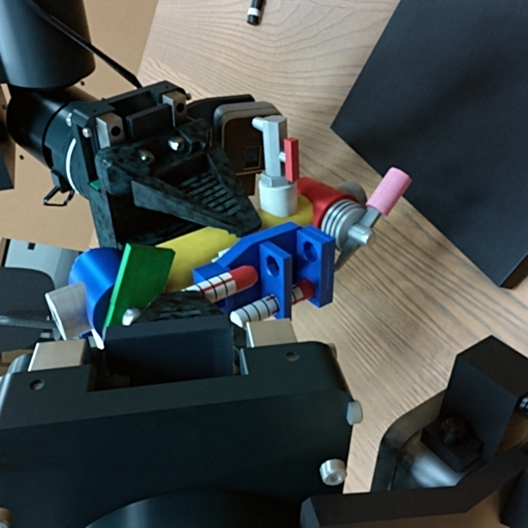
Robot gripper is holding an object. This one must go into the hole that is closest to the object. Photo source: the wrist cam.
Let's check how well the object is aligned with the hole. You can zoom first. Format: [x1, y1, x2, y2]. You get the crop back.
[170, 170, 320, 320]
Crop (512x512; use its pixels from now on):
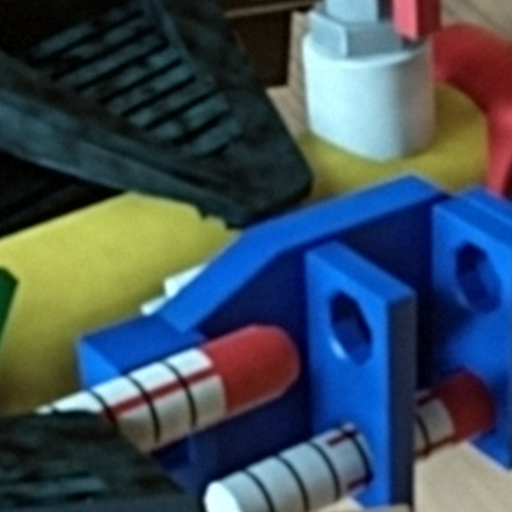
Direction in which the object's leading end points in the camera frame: [0.79, -0.32, 0.52]
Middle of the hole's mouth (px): [348, 329]
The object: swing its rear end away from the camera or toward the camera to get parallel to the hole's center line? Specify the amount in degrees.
Away, 3.3 deg
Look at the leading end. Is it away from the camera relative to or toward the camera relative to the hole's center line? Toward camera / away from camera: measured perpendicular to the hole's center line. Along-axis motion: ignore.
Toward
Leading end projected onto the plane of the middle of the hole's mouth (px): [358, 323]
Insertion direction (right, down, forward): [0.82, -0.33, 0.47]
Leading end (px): [284, 353]
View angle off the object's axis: 60.3 deg
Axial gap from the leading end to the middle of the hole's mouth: 11.3 mm
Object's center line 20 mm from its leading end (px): [146, 409]
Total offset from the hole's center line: 3.0 mm
